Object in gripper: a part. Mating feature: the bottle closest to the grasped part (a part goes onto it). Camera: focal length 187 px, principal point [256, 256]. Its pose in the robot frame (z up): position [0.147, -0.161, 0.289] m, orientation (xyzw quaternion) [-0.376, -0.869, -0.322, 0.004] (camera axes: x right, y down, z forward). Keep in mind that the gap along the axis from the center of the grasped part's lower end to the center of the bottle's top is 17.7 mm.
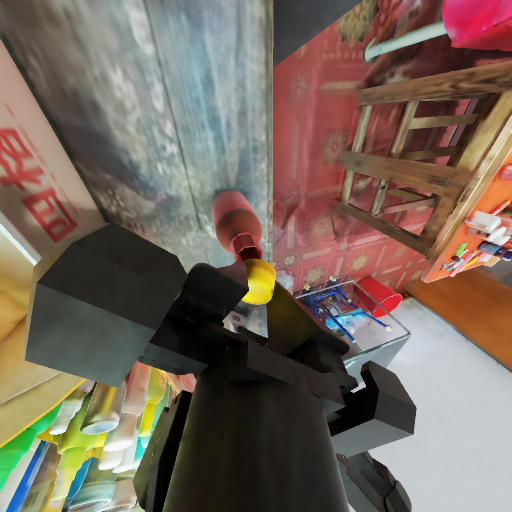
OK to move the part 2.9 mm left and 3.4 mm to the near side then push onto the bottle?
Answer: No. Swing the part's rear end 28° right and 2° to the near side, pivoting on its leading end. Then make that move, and guide it straight on.
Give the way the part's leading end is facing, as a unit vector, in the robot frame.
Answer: [-0.43, 0.16, -0.89]
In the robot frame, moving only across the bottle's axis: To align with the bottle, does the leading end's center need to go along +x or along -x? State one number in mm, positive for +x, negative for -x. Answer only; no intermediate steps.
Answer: 1.1
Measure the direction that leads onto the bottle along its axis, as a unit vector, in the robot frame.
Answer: [0.00, 0.00, -1.00]
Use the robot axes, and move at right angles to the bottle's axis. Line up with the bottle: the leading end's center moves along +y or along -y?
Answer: -y
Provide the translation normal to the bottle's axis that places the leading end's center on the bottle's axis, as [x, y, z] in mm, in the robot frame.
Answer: [1.1, -4.3, 0.0]
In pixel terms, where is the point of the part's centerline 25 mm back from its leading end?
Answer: [251, 292]
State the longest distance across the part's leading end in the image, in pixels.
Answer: 36 px
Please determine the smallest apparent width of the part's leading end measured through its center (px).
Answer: 23 px
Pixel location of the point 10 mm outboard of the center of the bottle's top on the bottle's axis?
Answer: [251, 263]
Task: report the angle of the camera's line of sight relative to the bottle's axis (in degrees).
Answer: 37°
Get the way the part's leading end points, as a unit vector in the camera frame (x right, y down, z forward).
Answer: [0.20, -0.70, 0.69]
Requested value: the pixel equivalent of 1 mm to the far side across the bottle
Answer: 0.8
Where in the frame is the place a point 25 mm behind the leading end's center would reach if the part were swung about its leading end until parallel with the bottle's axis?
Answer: [265, 289]
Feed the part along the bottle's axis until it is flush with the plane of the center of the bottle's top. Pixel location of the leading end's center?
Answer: [253, 259]
